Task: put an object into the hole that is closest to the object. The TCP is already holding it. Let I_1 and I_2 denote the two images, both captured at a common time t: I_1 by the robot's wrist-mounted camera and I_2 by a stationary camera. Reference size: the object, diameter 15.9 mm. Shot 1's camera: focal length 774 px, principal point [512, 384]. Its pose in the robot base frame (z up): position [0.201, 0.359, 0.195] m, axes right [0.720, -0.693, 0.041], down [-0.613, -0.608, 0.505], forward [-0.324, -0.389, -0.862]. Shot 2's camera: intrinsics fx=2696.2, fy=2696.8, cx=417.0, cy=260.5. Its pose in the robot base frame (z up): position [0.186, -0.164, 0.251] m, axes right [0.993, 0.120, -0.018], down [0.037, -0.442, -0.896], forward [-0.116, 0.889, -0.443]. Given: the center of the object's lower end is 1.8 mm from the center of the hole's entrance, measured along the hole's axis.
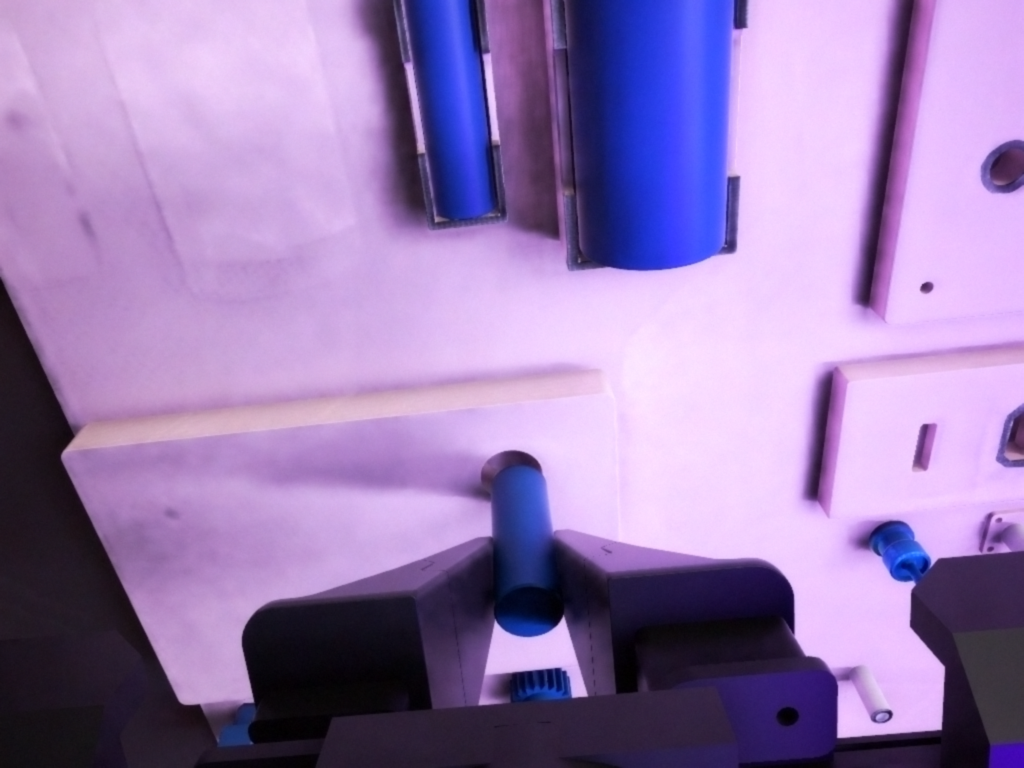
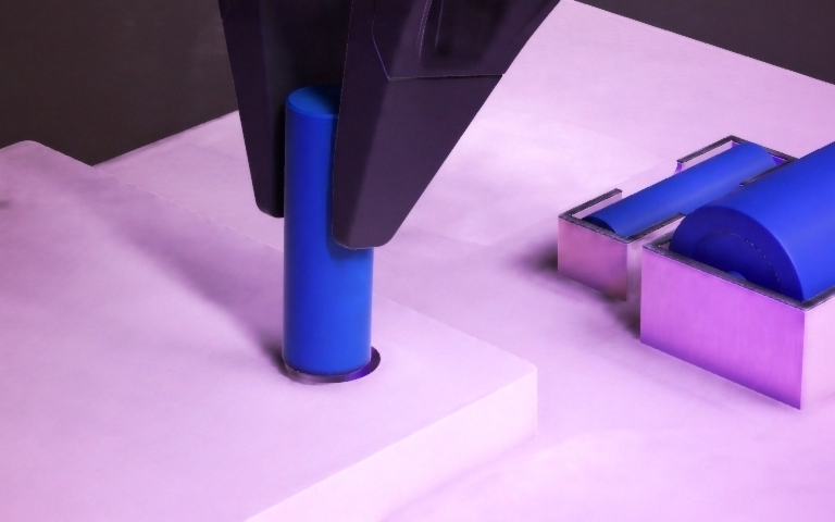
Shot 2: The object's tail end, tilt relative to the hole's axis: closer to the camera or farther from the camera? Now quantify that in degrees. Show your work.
If it were straight, the object would be seen about 62° from end-on
It's seen about 64° from end-on
Its tail end leans 64 - 62 = 2° farther from the camera, so its leading end points closer to the camera
=> Farther, 2°
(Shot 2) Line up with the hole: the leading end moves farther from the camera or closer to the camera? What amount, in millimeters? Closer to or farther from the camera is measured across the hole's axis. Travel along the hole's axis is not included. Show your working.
Shot 2: leading end at [326, 358], hole at [332, 359]
Shot 1: leading end at [518, 487], hole at [511, 475]
Let g be the gap along the axis, d the offset away from shot 2's camera, and s the offset to the right in shot 2
s ≈ -1.0 mm
In shot 2 it looks 0.1 mm out along the axis: 0.88 g + 0.47 d = 0.1
In shot 1 it looks 3.4 mm out along the axis: 0.6 g - 0.51 d - 0.61 s = 3.4
Solving: g = 1.9 mm, d = -3.3 mm
=> Farther, 3.3 mm
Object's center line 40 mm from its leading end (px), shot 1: [526, 583]
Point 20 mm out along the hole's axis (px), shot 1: [514, 522]
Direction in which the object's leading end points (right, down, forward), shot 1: [-0.04, -0.45, 0.89]
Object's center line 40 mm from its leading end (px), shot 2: [330, 150]
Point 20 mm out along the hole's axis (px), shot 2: [328, 259]
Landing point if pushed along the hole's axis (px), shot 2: [326, 367]
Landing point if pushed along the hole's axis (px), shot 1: [518, 483]
